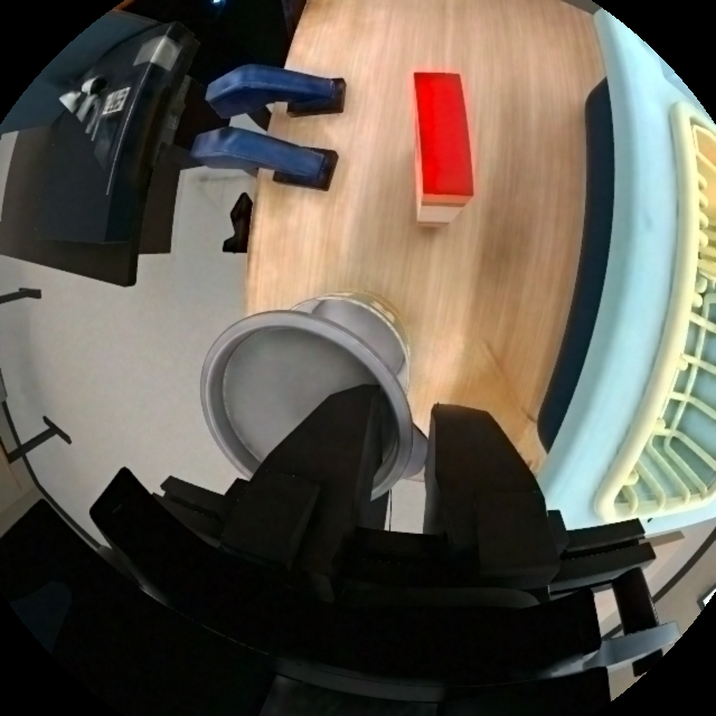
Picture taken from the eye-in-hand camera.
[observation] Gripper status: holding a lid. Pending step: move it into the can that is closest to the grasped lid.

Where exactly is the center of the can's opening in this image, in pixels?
[332, 373]
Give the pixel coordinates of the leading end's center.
[303, 414]
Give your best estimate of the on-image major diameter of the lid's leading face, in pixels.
187
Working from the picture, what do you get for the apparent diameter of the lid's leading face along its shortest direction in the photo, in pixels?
148
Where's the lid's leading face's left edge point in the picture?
[226, 402]
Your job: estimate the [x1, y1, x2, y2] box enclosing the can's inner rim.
[265, 299, 406, 436]
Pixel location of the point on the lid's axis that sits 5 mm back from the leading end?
[297, 423]
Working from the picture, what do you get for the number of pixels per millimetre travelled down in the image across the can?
2.2
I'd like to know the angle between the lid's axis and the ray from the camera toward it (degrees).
39
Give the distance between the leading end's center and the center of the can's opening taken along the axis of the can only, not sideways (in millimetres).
36.8
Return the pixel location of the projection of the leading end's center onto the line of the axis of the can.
[302, 414]
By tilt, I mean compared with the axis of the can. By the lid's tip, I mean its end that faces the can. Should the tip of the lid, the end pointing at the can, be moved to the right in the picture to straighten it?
No
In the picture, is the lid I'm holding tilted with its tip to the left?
No
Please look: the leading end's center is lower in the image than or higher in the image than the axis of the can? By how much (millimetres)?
0.1 mm higher
